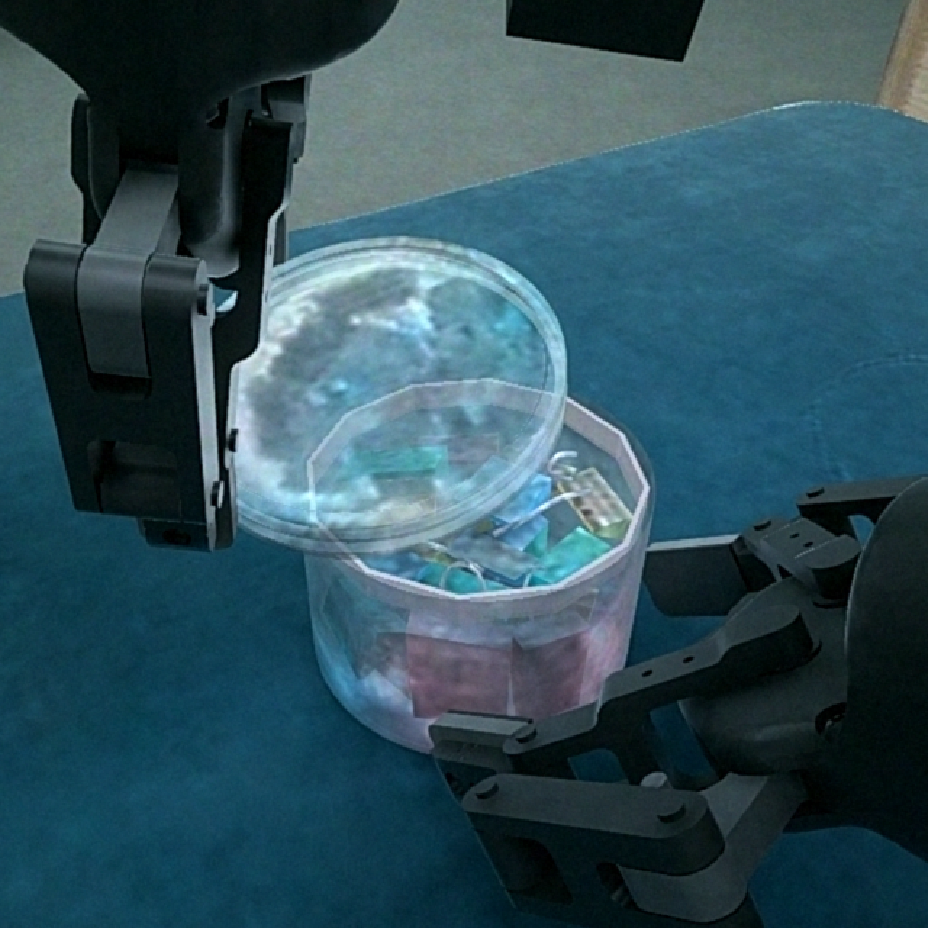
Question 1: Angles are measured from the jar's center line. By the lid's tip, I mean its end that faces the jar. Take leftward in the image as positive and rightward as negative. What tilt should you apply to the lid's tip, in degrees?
7°

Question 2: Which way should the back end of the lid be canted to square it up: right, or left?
It should be canted right.

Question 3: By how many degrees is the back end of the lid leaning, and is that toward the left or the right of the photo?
7°, toward the left.

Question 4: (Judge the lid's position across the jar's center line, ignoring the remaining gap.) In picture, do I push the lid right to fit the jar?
Yes

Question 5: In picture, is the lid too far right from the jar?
No

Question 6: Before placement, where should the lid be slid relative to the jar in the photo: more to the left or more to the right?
It should be slid more to the right.

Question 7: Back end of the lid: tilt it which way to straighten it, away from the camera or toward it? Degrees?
Away from the camera, 13°

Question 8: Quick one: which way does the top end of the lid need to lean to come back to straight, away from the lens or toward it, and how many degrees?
Away from the lens, 13°

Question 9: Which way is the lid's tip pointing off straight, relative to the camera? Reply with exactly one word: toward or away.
away

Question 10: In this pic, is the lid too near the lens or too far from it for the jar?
Too far

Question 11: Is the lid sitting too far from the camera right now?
Yes
